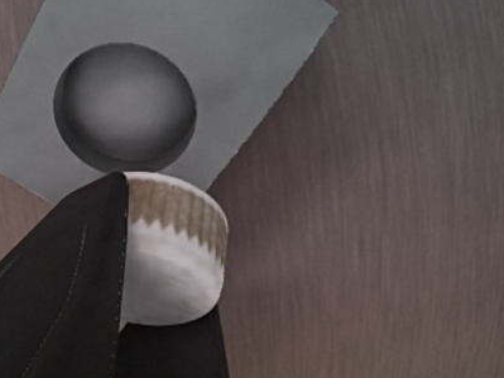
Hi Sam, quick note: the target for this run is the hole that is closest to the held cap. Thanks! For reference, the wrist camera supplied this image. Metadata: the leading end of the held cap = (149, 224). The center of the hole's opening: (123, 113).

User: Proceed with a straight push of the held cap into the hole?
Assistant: No. Swing the held cap's back end 17 deg nearer to the camera, pivoting on its leading end. Shift the held cap 12.2 mm to the left and 6.7 mm nearer to the camera. Then guide it straight in.
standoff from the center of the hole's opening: 31.1 mm
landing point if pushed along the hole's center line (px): (163, 150)
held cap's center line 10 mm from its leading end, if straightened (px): (143, 258)
